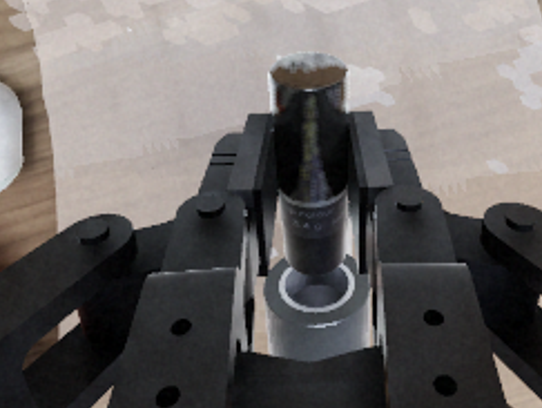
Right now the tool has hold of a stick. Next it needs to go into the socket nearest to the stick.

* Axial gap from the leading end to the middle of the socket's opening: 16 mm
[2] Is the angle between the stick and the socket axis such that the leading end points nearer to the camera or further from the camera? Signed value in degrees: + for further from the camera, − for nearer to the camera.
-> +8.7
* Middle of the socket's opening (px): (316, 283)
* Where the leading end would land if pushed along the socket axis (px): (317, 293)
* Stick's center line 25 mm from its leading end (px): (313, 189)
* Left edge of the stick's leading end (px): (284, 254)
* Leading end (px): (315, 252)
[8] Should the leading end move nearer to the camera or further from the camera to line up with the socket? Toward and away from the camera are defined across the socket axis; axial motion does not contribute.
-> Further
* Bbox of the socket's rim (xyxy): [284, 260, 349, 308]
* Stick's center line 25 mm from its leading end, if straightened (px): (312, 180)
